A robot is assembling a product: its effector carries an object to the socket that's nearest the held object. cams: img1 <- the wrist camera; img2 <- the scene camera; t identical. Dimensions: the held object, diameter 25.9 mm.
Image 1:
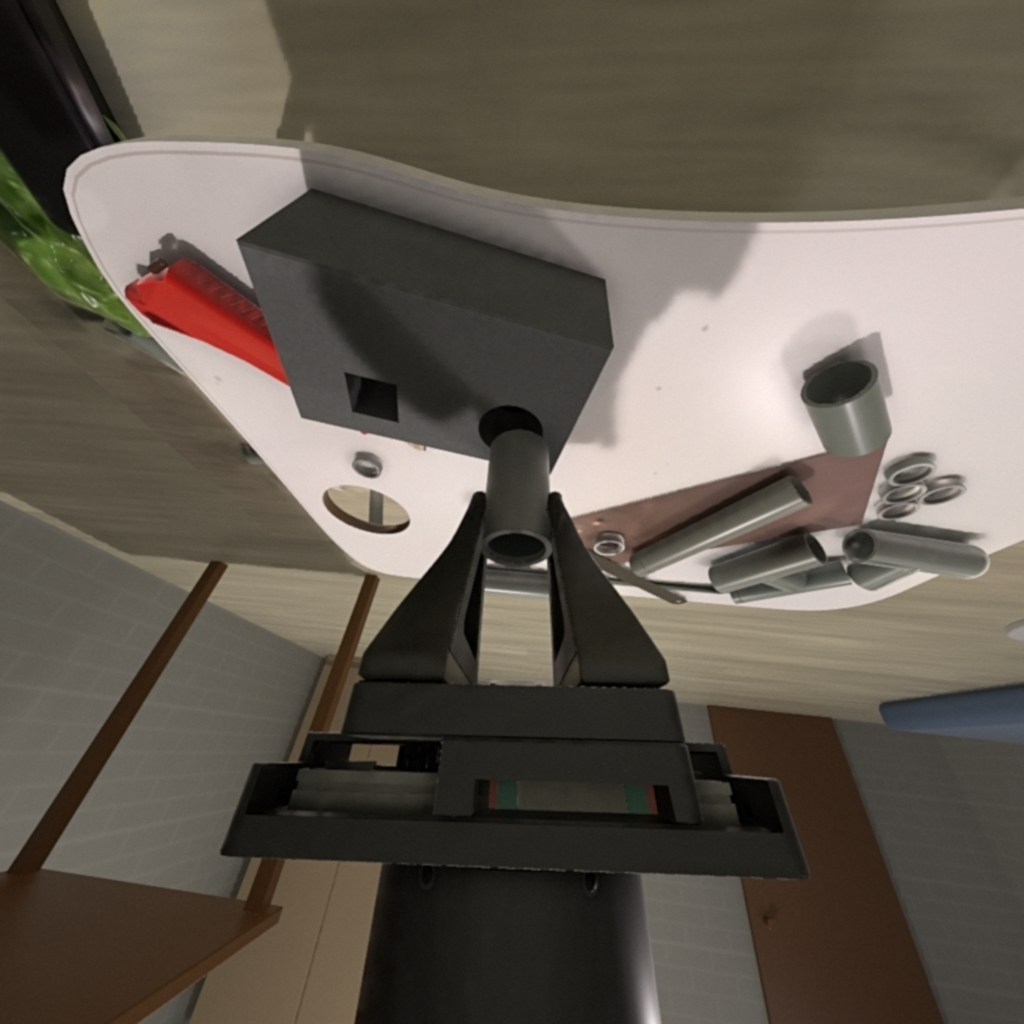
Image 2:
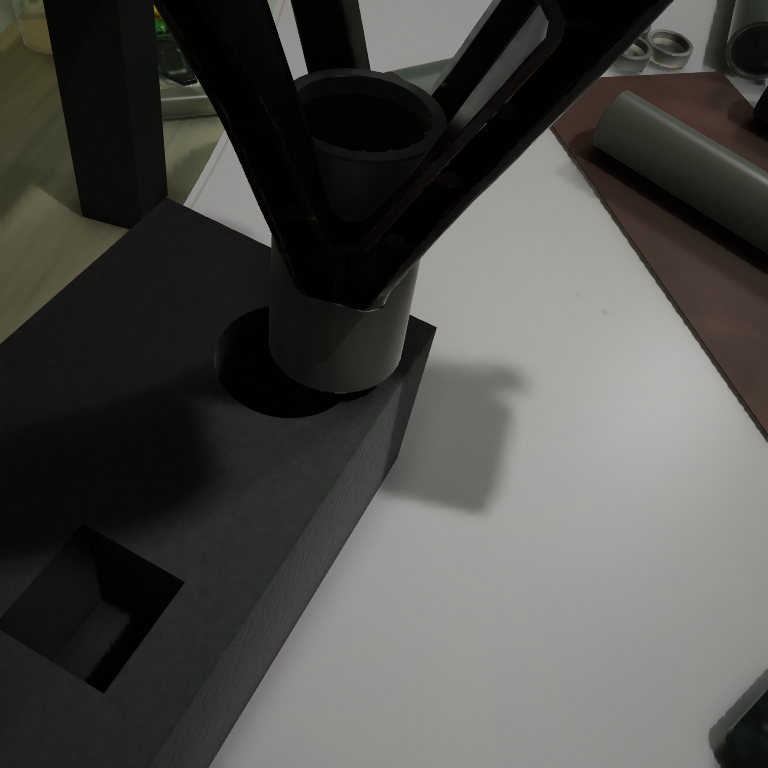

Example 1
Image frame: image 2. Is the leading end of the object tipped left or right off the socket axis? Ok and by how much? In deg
right, 2 deg
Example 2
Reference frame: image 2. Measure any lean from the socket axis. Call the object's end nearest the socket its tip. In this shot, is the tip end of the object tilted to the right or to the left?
It's tilted to the right.
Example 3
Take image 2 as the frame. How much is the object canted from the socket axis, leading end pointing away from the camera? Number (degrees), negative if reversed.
-4
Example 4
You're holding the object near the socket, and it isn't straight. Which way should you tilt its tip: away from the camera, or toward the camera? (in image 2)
away
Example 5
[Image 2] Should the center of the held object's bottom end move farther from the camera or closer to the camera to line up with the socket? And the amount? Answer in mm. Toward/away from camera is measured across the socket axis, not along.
closer, 2 mm
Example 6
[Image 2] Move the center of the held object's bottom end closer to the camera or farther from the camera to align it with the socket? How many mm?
closer, 2 mm
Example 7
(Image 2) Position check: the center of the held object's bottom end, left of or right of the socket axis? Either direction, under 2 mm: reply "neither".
right
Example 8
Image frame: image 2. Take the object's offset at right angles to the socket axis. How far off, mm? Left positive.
-9 mm
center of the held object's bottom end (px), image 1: [519, 452]
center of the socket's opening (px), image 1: [510, 432]
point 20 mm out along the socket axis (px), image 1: [505, 466]
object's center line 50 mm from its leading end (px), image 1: [516, 549]
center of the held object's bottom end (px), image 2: [335, 343]
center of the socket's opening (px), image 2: [287, 358]
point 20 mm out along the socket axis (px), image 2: [294, 288]
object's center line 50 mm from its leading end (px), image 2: [362, 112]
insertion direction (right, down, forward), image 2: [-0.15, 0.60, 0.79]
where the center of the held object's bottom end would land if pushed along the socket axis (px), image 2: [333, 355]
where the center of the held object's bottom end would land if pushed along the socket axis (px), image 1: [519, 446]
